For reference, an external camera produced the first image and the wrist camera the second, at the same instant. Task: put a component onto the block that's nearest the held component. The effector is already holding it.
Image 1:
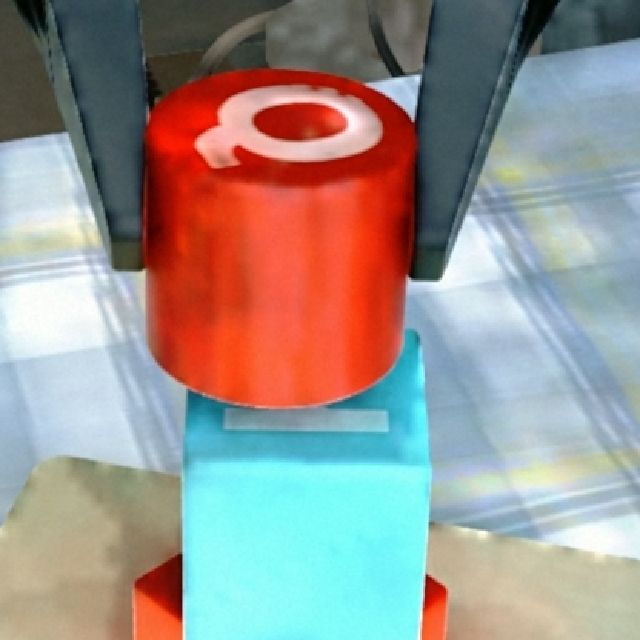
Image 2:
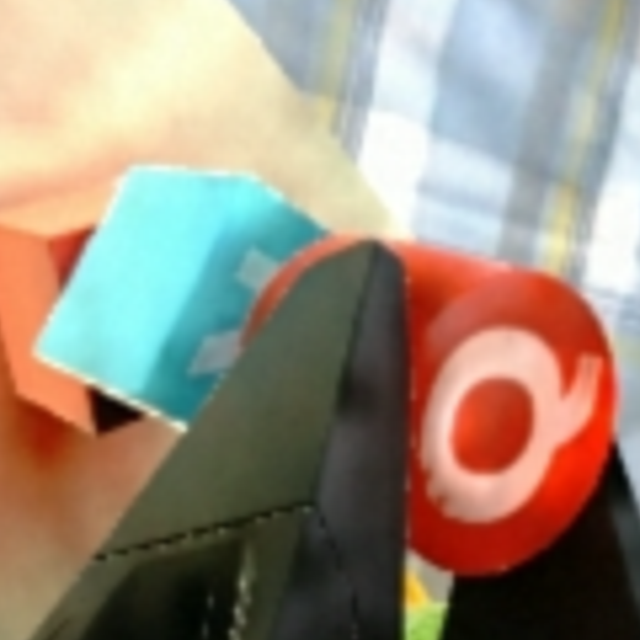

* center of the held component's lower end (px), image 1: (273,339)
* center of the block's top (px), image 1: (305,393)
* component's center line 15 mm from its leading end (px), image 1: (277,229)
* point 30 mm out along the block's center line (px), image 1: (311,180)
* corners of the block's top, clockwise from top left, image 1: (188,321), (420,325), (433,471), (180,467)
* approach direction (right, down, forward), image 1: [0.01, 0.82, 0.57]
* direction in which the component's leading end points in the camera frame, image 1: [-0.01, 0.85, 0.52]
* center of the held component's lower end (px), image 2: (345,361)
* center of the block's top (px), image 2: (282,337)
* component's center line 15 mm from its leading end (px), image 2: (425,392)
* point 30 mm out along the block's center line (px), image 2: (449,385)
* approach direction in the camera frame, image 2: [-0.58, -0.11, 0.80]
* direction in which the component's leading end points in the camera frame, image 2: [-0.55, -0.16, 0.82]
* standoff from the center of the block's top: 8.0 mm
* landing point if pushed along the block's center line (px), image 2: (306,349)
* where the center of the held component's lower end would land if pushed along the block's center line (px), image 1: (272,393)
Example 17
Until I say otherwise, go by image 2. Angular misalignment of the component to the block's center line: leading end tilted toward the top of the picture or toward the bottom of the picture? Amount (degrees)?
3° up
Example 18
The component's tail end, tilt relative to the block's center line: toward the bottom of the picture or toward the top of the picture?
down
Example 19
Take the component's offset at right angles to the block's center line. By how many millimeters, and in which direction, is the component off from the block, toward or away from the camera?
4.0 mm away from the camera
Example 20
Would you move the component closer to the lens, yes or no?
Yes
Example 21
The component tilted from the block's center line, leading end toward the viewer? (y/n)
no
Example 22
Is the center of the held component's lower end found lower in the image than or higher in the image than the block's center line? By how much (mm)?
0.6 mm lower
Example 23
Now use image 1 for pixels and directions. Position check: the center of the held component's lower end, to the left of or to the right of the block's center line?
left
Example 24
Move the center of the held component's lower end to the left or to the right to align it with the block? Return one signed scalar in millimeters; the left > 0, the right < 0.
-4.0
